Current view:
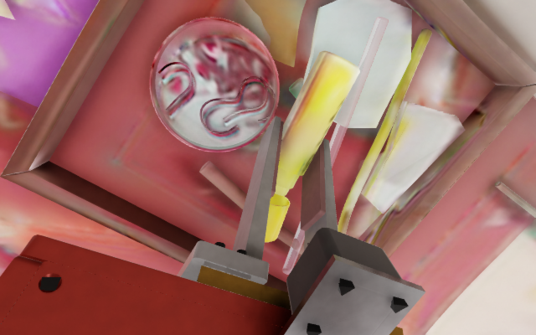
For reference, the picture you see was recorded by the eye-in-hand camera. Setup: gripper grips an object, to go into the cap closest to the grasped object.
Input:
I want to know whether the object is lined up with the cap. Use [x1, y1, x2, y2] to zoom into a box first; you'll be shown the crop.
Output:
[210, 50, 390, 230]
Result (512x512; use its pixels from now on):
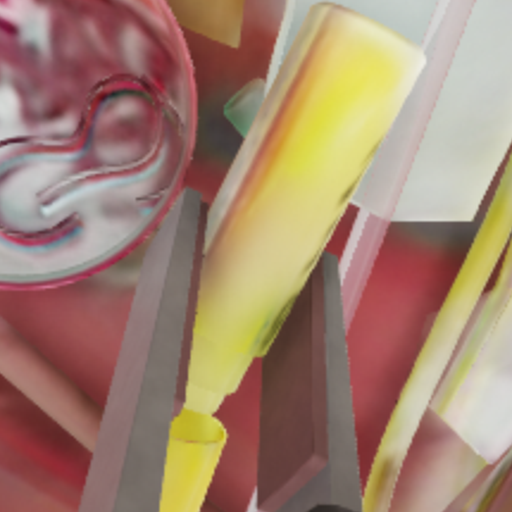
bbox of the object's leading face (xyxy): [145, 369, 217, 413]
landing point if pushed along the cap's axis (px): (172,417)
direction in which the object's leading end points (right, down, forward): [-0.43, 0.86, 0.29]
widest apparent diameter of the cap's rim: 96 px
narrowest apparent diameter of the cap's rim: 35 px

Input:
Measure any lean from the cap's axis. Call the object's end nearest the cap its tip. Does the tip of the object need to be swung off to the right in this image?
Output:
Yes.

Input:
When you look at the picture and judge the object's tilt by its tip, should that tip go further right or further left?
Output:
The tip should go further right.
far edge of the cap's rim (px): (180,402)
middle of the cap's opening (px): (174,418)
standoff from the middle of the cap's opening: 6.5 mm
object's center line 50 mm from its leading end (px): (291,181)
